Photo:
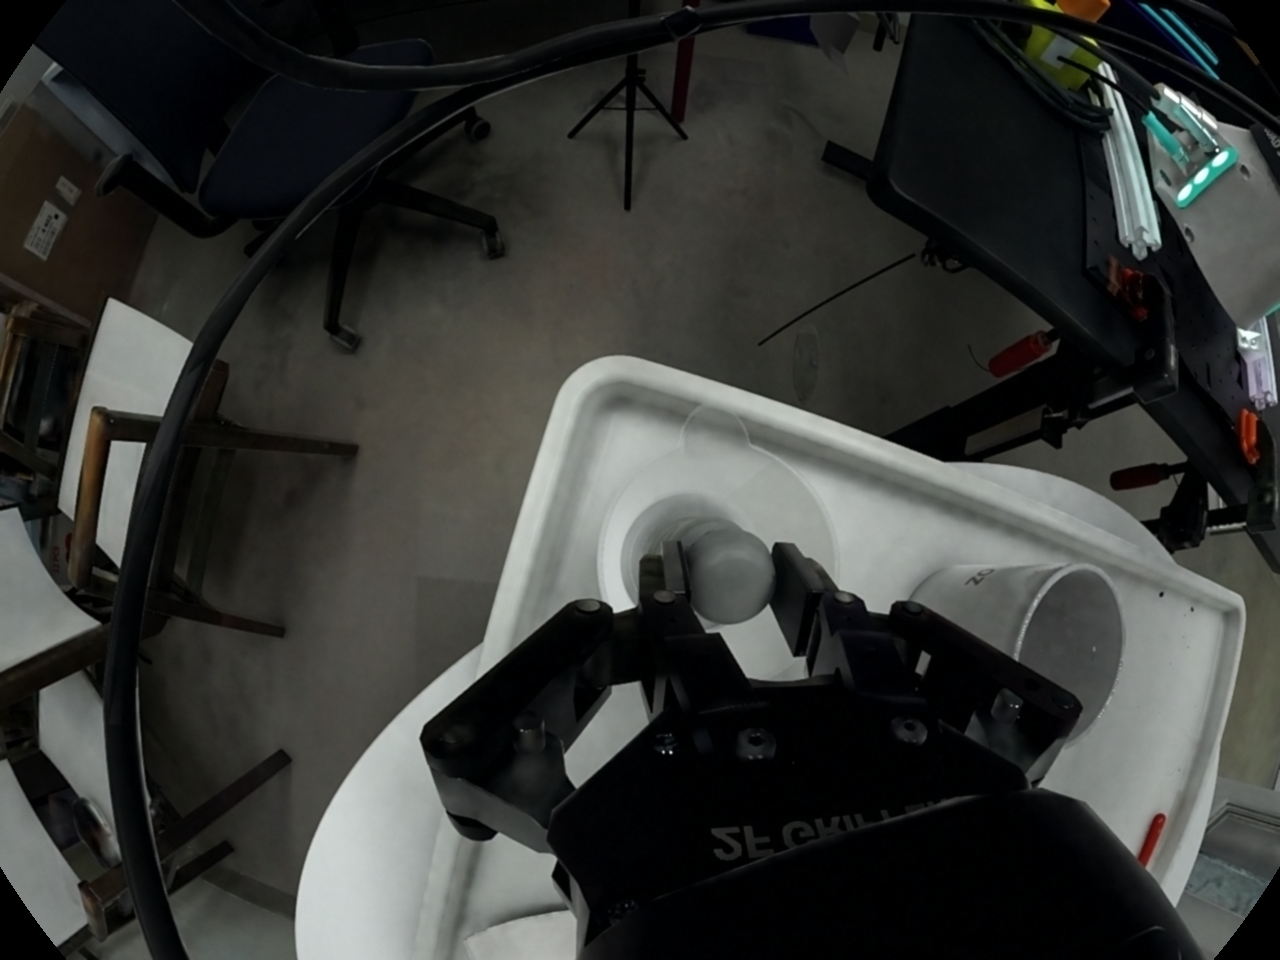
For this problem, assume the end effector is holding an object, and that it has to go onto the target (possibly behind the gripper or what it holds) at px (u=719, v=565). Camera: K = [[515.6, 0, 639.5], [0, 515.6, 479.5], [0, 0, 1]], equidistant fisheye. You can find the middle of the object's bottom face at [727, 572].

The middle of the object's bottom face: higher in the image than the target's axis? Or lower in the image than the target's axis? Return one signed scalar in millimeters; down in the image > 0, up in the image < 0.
+2.3
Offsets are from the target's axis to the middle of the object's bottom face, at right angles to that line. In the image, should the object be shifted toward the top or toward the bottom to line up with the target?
Toward the top
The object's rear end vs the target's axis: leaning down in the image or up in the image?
down
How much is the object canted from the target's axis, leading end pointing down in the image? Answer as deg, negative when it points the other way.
-24
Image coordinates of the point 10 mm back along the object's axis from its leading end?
[732, 586]
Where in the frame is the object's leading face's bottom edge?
[723, 613]
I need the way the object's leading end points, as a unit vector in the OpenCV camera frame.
[0.00, -0.27, 0.96]
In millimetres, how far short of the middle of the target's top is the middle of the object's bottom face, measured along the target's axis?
Hard to tell from nearly end-on: about 5 to 24 mm. A look from the side would help.
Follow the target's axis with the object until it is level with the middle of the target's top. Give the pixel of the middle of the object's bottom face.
[720, 571]
